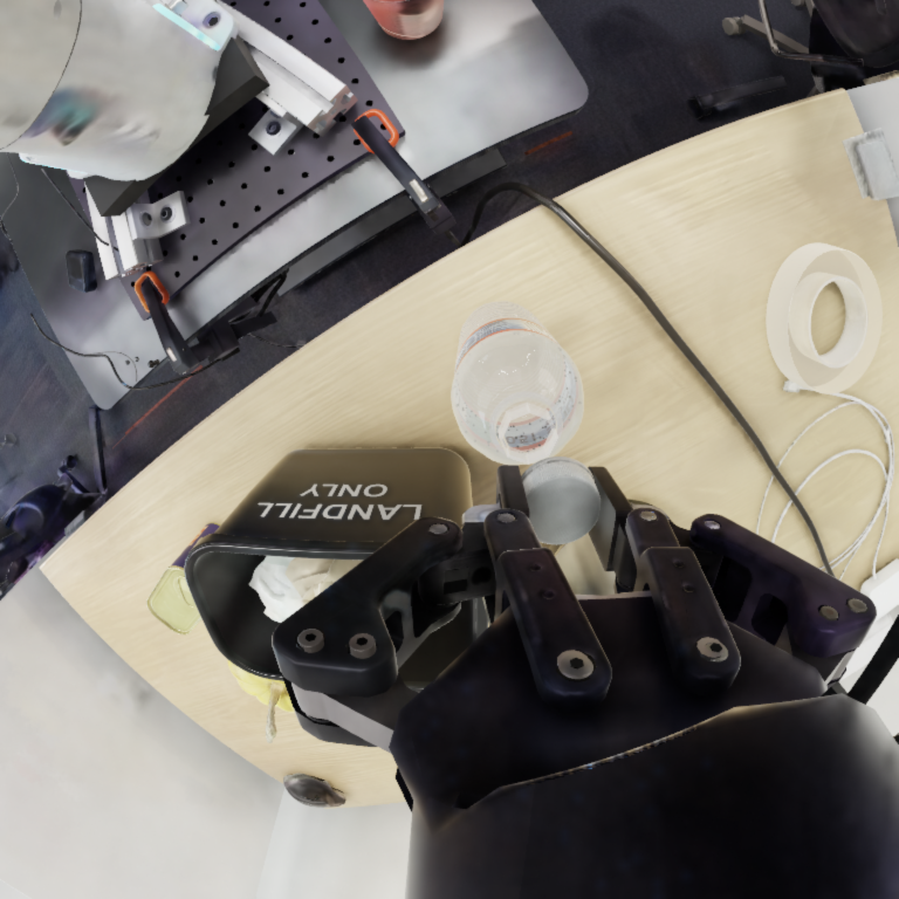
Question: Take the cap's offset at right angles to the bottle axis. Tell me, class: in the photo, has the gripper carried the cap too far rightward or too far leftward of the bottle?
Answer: It has carried it too far rightward.
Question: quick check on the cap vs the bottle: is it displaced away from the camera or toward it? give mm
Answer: away from the camera, 10.4 mm
